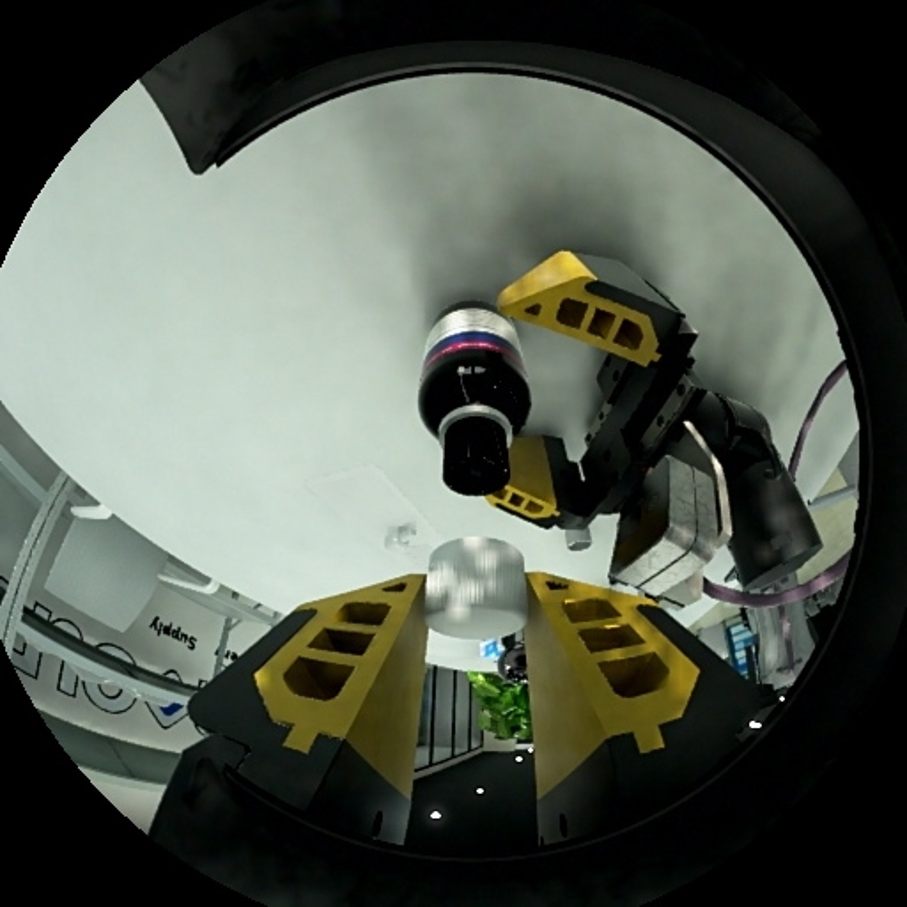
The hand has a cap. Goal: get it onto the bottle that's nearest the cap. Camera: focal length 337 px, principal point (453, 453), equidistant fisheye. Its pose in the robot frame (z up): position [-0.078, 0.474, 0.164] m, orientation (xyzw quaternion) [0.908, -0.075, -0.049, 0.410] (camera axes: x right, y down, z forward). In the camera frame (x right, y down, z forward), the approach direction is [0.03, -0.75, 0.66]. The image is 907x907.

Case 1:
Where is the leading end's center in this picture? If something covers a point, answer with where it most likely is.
(476, 563)
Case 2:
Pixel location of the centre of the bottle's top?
(476, 477)
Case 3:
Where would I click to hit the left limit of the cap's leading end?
(429, 562)
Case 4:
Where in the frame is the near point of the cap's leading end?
(476, 536)
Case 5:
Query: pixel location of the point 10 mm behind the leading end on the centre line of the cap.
(476, 593)
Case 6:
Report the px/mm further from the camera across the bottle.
1.8
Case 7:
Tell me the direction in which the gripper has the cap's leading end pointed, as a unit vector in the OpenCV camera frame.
[0.05, -0.66, 0.75]
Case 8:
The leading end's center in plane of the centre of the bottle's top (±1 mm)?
no
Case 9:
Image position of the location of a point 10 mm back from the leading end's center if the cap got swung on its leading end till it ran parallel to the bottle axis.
(476, 595)
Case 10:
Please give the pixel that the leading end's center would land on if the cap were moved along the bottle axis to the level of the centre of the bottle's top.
(475, 478)
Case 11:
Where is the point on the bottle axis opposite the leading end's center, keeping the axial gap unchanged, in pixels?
(477, 562)
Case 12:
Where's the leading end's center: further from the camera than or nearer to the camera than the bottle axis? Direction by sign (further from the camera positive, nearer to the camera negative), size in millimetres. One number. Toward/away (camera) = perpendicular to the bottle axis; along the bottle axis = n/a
0
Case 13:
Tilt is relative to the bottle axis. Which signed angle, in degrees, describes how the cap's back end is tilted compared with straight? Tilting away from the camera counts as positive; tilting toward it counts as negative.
-8°
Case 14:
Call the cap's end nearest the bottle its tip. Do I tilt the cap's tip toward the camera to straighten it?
Yes.
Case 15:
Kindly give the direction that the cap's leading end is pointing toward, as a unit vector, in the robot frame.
[0.00, -0.13, -0.99]
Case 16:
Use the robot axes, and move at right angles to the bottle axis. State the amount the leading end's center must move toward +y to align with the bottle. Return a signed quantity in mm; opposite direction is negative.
0
